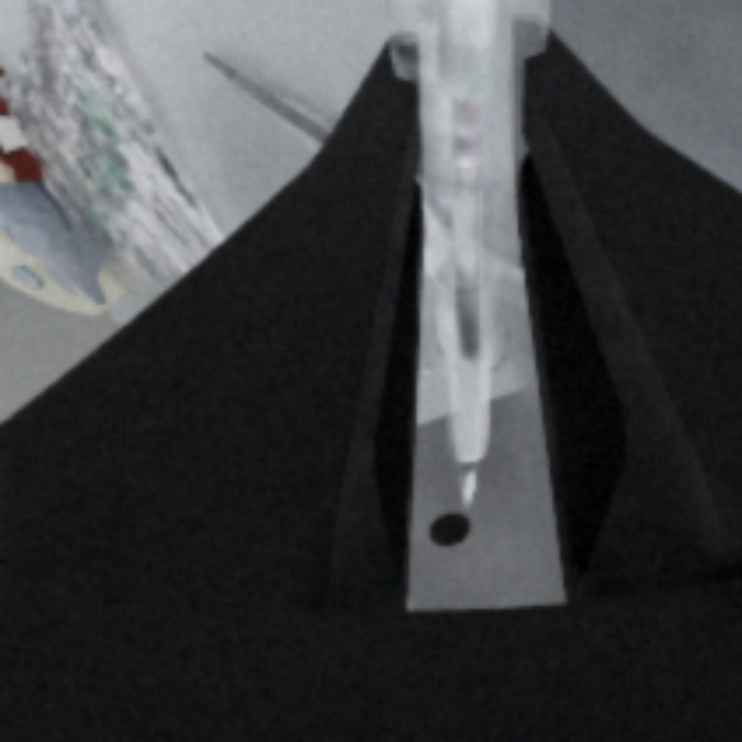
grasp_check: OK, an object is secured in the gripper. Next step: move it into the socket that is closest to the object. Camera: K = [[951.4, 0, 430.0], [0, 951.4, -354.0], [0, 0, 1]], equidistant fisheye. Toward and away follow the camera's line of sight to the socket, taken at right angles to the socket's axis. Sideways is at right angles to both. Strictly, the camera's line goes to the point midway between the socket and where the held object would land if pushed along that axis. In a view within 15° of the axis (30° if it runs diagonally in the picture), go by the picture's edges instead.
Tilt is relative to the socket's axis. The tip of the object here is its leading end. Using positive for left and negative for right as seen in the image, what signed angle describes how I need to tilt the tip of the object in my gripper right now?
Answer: -17°
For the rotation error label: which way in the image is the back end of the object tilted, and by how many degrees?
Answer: Right, 17°
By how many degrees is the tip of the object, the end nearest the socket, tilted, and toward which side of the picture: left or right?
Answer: 17° to the left
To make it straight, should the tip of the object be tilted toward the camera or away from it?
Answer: The tip should be tilted 11° toward the camera.
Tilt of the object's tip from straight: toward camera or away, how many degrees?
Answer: Away, 11°
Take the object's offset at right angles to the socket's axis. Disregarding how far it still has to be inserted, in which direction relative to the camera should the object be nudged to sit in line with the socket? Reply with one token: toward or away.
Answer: away
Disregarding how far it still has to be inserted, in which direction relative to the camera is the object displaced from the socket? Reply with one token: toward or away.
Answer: toward
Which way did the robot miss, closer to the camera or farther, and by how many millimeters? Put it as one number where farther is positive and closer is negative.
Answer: -4 mm
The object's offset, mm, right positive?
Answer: 5 mm
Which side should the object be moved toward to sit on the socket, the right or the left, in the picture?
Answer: left
